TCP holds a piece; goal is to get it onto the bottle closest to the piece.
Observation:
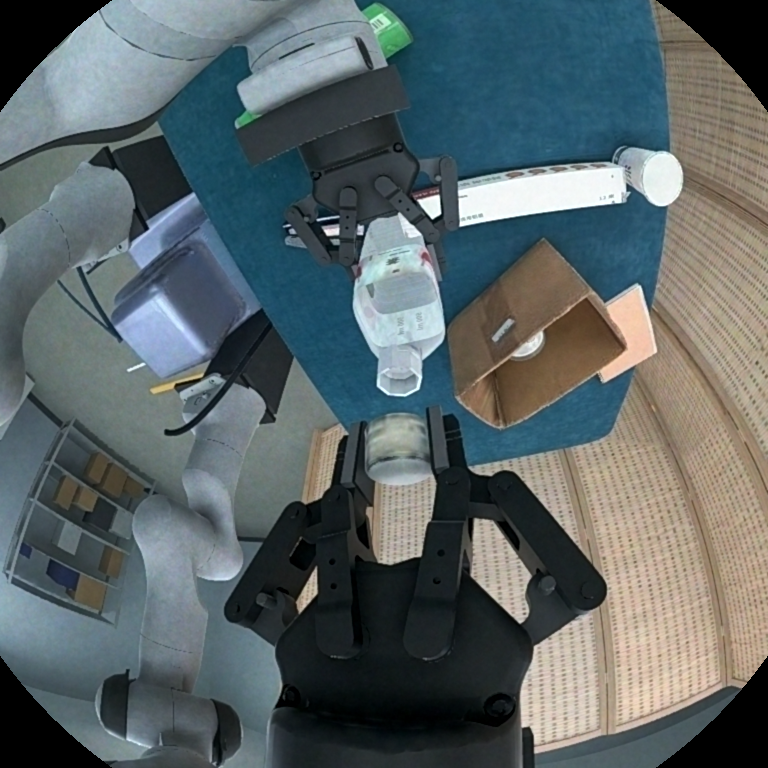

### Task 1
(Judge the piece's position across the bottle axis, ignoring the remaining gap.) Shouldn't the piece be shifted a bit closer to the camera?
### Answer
No

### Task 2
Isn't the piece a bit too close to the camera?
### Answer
Yes

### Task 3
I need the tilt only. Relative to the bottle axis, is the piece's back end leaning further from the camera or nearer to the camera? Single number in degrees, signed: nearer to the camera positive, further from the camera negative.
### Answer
-2

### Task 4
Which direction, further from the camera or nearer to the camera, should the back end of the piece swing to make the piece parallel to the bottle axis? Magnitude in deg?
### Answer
Nearer, 2°

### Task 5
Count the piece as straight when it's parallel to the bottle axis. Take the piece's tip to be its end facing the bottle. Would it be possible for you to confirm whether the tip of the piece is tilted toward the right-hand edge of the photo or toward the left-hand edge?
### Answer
It is tilted toward the left-hand edge.

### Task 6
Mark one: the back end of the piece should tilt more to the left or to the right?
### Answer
left

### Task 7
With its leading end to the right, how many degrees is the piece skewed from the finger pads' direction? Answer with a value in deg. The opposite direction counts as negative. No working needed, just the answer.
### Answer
0

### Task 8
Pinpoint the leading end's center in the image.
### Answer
(398, 432)

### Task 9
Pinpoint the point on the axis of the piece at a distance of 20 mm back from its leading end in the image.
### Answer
(400, 470)

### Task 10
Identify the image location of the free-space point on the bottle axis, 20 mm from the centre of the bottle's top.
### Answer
(399, 409)

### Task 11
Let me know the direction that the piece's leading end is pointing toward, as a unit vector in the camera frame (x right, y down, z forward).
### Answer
[-0.02, -0.76, 0.65]

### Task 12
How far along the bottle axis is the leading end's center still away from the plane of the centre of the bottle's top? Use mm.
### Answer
38.9 mm

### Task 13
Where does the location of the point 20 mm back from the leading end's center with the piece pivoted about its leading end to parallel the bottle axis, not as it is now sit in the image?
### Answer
(398, 469)

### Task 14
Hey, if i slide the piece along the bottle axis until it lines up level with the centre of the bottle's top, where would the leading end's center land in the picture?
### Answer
(398, 373)
